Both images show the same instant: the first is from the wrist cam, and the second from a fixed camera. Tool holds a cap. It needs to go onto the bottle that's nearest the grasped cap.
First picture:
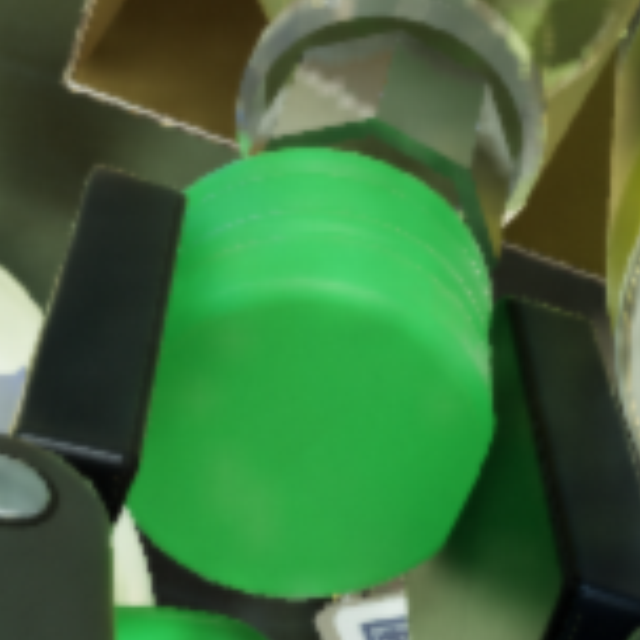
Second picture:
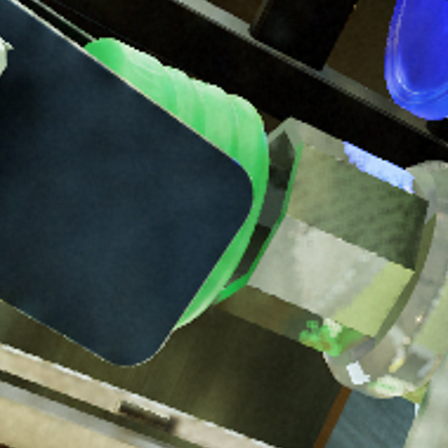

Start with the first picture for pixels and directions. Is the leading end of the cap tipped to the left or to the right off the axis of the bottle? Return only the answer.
Left

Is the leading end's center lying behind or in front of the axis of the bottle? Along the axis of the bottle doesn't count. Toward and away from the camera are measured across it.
Behind

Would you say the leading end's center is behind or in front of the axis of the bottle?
Behind
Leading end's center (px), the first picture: [312, 289]
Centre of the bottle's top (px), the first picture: [358, 240]
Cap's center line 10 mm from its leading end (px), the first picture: [305, 375]
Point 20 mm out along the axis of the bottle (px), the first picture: [312, 407]
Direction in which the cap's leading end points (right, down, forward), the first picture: [-0.02, -0.37, 0.93]
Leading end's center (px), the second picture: [206, 223]
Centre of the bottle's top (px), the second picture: [251, 211]
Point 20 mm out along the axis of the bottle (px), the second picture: [72, 131]
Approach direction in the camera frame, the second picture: [0.88, 0.36, 0.30]
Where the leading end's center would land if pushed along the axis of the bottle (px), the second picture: [233, 235]
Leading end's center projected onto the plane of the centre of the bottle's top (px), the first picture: [320, 265]

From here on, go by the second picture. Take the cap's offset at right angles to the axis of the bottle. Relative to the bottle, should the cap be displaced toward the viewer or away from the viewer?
Toward the viewer

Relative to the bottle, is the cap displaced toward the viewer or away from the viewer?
Away from the viewer
